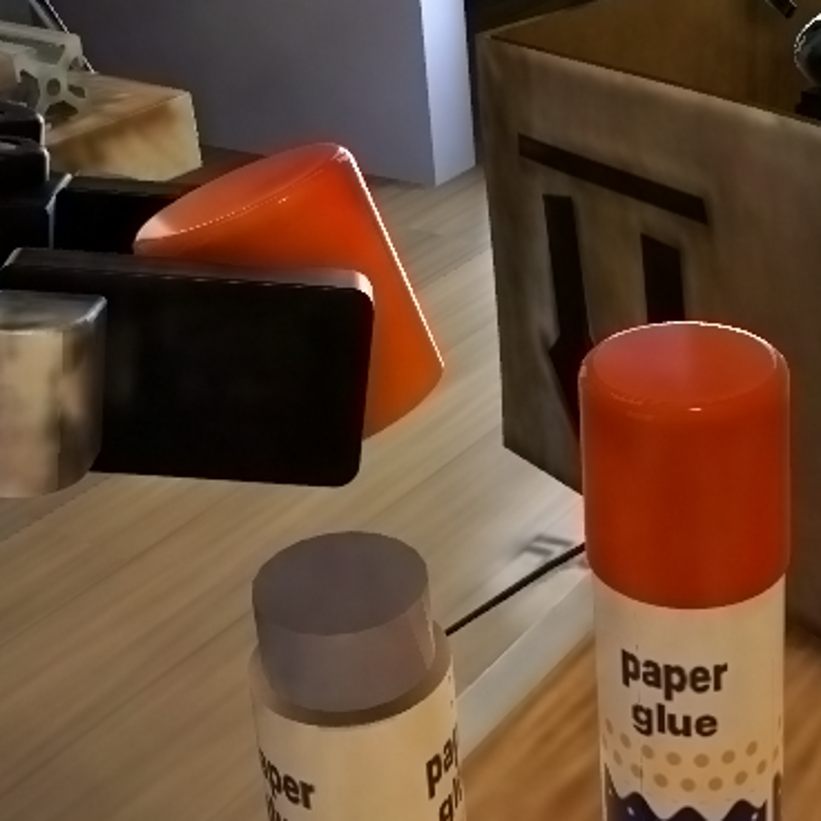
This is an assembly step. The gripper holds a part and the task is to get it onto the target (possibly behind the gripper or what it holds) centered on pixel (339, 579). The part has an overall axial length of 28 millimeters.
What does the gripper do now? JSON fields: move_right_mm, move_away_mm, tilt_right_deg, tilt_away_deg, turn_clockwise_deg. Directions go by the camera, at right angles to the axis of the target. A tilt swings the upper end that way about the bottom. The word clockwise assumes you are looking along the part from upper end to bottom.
{"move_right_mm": -2.1, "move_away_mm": 1.1, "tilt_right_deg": 17, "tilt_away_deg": -7, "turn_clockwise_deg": 0}
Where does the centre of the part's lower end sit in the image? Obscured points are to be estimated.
(337, 409)
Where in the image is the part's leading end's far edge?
(335, 368)
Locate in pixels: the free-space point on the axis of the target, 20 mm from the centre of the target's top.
(322, 433)
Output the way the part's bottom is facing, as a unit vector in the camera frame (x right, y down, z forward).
[0.38, 0.88, 0.27]
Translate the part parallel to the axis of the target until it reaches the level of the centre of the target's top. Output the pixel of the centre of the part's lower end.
(357, 582)
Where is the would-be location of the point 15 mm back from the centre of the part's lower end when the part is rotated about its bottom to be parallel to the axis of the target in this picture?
(323, 288)
